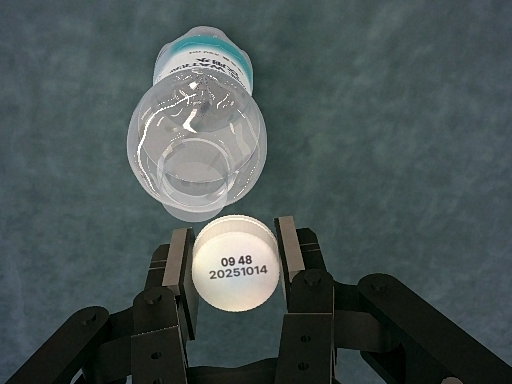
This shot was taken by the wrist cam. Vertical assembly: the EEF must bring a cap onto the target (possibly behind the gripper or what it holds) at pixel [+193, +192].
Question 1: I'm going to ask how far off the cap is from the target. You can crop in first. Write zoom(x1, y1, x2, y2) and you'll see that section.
zoom(110, 110, 340, 340)
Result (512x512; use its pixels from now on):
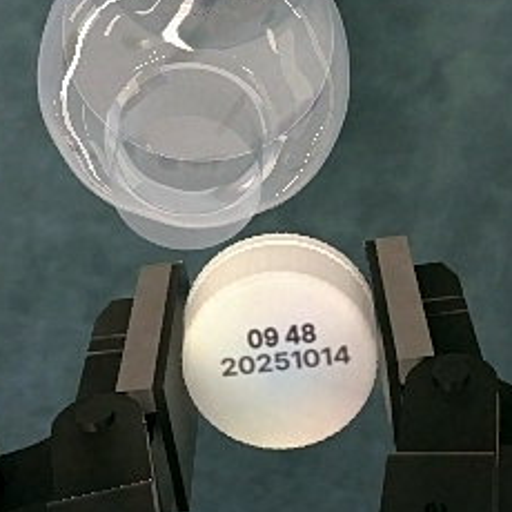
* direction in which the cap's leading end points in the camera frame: [-0.03, -0.31, 0.95]
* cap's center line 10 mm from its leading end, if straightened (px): (282, 360)
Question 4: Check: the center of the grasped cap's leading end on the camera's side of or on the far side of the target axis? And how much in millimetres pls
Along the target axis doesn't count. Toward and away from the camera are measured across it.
15 mm to the far side
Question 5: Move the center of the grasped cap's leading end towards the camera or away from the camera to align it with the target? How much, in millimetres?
15 mm towards
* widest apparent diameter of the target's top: 153 px
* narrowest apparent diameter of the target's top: 134 px
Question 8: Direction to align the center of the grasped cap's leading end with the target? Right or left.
left
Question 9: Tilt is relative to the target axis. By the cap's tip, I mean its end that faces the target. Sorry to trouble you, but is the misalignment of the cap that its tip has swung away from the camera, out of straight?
Yes
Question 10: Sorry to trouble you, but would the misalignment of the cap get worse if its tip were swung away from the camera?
Yes
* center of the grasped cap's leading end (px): (280, 323)
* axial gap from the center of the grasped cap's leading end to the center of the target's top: 18 mm
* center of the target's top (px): (186, 184)
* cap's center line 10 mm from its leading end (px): (280, 350)
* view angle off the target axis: 27.6 deg
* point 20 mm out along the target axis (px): (180, 246)
